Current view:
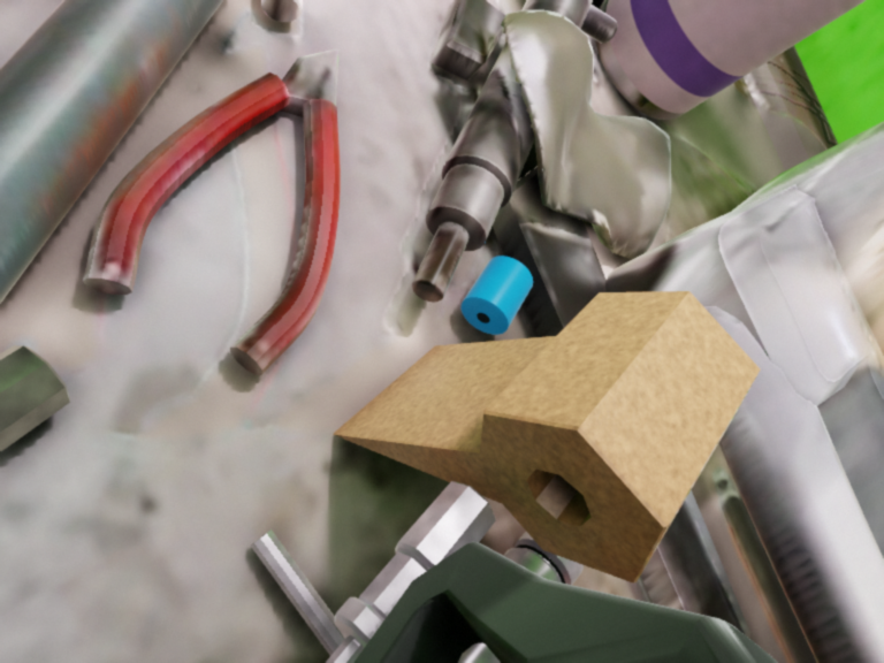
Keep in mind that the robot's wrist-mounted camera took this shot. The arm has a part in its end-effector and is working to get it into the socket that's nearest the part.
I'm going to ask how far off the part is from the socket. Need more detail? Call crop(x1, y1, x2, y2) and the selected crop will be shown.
crop(260, 293, 630, 663)
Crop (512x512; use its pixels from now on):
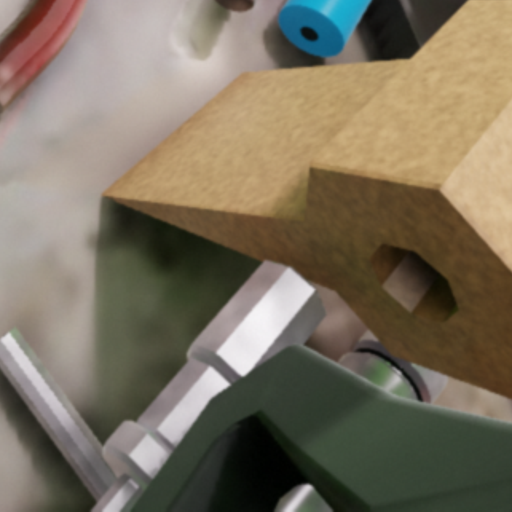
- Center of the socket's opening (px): [412, 283]
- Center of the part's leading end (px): [294, 289]
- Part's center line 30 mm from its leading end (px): [154, 459]
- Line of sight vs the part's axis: 64°
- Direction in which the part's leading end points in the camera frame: [0.61, -0.55, 0.57]
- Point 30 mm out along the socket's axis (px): [272, 466]
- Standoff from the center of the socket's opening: 5.4 mm
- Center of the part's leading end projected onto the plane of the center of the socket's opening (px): [316, 264]
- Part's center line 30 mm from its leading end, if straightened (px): [149, 455]
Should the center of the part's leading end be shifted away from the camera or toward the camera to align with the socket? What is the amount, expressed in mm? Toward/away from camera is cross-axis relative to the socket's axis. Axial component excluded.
Toward, 14.0 mm
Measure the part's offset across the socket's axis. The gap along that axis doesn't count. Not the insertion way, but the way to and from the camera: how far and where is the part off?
14.0 mm too far from the camera
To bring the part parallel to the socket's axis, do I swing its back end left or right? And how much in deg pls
Left, 1°
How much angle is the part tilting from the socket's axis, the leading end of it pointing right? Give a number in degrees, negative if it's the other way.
-1
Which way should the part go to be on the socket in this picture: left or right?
right
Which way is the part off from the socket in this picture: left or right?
left
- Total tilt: 1°
